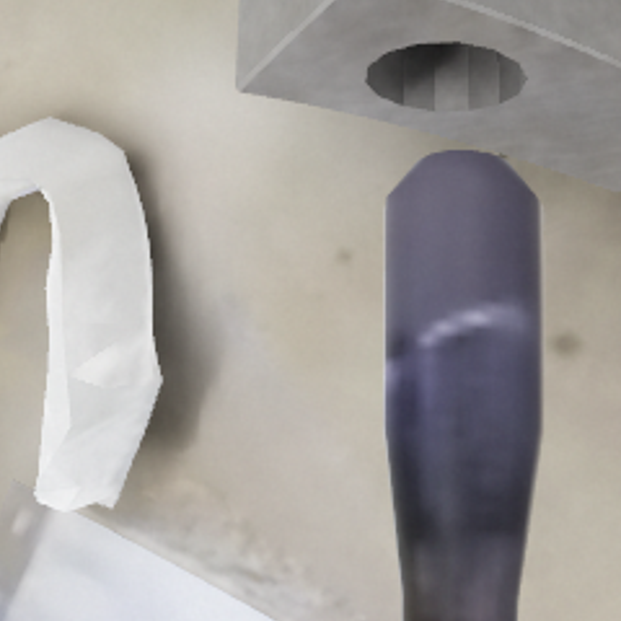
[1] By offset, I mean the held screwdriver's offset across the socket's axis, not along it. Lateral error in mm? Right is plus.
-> 1.7 mm

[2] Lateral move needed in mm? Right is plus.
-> -1.7 mm

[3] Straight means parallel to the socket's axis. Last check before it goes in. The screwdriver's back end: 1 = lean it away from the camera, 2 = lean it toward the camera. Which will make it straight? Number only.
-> 2
